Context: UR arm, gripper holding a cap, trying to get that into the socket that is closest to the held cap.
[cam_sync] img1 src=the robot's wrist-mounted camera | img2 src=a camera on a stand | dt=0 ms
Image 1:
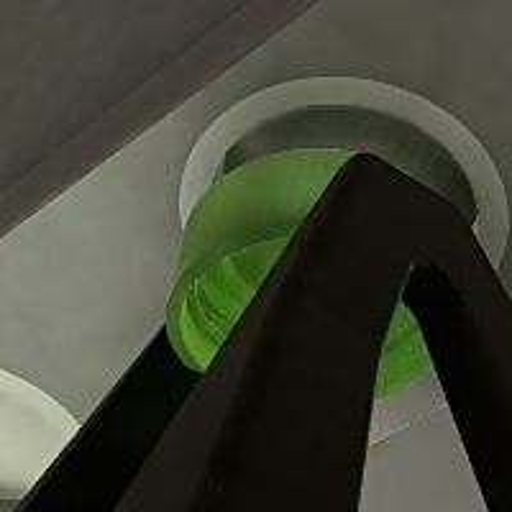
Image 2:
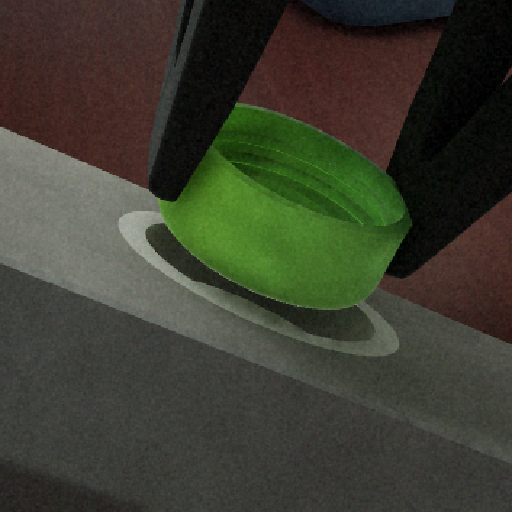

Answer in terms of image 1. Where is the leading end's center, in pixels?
(316, 238)
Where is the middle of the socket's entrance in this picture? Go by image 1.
(341, 220)
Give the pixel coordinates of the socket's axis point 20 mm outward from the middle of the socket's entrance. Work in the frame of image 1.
(310, 333)
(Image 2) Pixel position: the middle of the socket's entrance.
(263, 279)
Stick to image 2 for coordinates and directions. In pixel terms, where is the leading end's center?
(265, 244)
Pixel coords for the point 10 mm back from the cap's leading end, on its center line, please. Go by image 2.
(298, 180)
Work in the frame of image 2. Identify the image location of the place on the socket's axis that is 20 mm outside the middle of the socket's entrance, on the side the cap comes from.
(331, 142)
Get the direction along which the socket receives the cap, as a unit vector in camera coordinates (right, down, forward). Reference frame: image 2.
[-0.44, 0.90, 0.01]
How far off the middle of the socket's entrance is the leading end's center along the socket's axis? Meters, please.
0.004 m
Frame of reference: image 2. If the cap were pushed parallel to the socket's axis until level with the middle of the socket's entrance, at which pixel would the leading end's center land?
(251, 271)
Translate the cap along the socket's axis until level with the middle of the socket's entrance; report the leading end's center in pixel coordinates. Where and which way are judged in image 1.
(323, 217)
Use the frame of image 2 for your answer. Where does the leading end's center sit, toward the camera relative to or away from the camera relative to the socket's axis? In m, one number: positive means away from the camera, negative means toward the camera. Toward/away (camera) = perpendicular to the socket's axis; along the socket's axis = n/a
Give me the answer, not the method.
0.001
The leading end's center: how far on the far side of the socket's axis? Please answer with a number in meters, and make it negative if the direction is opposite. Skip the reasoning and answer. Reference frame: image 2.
0.001
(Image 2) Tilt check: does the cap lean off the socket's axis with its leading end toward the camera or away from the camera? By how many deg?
Away, 12 degrees
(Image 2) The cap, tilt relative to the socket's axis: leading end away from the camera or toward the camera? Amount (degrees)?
Away, 12 degrees
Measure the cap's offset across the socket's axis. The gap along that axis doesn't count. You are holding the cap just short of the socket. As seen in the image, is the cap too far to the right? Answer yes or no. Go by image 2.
No
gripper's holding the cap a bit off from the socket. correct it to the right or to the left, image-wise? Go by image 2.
to the right
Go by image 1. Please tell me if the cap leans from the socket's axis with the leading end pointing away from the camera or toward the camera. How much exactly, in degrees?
Toward, 8 degrees
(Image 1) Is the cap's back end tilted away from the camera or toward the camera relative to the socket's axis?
Away
